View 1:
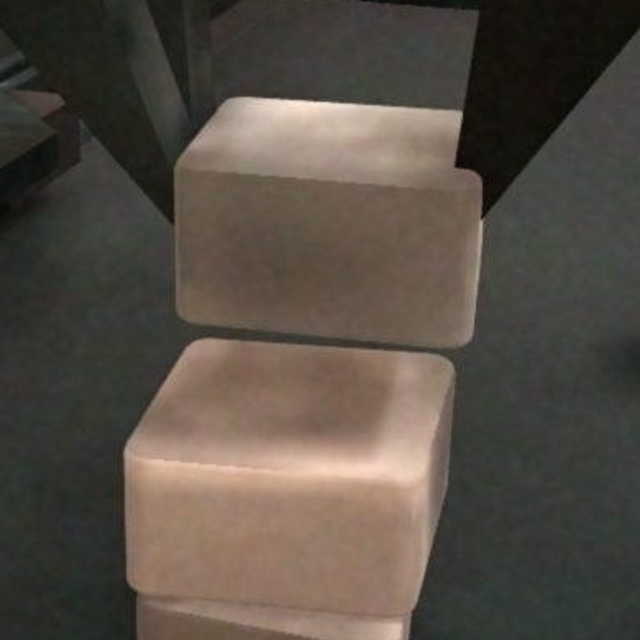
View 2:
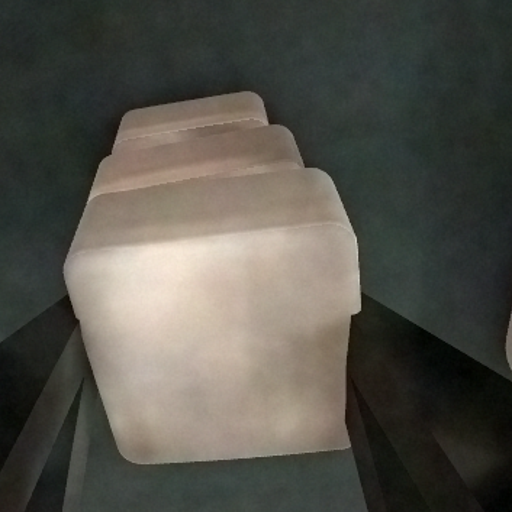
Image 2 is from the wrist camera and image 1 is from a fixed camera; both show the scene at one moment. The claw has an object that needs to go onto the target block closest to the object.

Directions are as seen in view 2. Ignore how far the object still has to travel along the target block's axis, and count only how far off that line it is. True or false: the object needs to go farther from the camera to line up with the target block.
True

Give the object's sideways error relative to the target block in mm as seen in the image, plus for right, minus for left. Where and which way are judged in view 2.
+2.9 mm

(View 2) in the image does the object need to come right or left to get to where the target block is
left

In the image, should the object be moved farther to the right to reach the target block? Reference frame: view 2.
No

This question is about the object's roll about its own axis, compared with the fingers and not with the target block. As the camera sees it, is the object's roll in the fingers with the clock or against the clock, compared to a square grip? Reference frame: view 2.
against the clock

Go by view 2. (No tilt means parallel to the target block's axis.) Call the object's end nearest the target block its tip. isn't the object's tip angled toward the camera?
no

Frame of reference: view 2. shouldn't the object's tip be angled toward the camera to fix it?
yes
